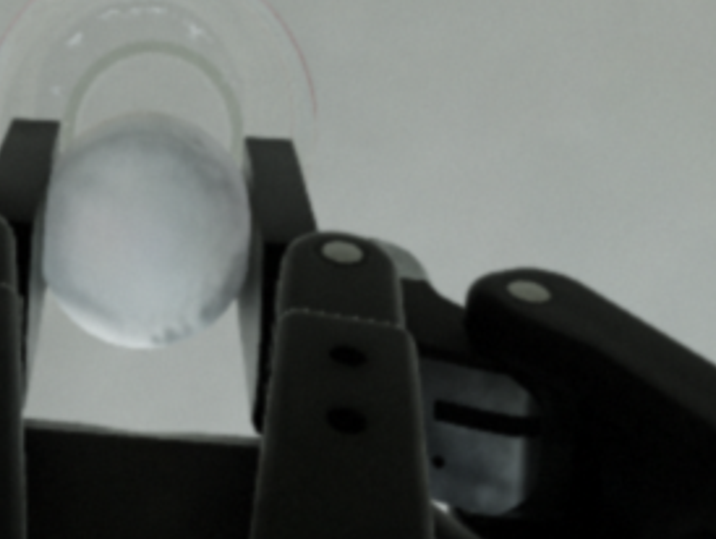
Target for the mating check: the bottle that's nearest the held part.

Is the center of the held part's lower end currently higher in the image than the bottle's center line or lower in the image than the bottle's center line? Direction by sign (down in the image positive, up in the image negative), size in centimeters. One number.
1.00

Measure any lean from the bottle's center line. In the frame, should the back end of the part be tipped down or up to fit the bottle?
up

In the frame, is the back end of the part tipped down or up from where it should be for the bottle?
down

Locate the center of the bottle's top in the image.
x=152, y=135

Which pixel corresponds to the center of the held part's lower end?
x=145, y=214

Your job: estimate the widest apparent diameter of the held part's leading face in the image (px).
210 px

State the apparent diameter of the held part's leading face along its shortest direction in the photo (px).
207 px

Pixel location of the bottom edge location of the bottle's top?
x=153, y=217

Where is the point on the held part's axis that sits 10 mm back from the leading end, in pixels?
x=144, y=239

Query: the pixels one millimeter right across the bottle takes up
6.9

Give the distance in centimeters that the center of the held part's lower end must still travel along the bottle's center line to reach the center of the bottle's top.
Unclear when looking along the axis: roughly 0.00 to 1.90 cm. A side view would settle it.

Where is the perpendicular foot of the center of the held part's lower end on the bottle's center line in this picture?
x=152, y=137
